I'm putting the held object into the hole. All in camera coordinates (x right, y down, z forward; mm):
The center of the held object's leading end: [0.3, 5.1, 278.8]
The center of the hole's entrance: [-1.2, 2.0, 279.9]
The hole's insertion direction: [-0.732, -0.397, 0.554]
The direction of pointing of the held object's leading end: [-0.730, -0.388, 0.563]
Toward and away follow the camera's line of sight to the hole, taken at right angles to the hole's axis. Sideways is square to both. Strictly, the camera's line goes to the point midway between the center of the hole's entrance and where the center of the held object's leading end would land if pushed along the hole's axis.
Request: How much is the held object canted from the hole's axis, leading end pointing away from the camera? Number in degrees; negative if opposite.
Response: 1

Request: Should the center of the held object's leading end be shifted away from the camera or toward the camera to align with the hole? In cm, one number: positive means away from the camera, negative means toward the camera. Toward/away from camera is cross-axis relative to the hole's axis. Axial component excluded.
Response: -0.07

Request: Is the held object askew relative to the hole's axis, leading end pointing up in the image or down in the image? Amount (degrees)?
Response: 0°
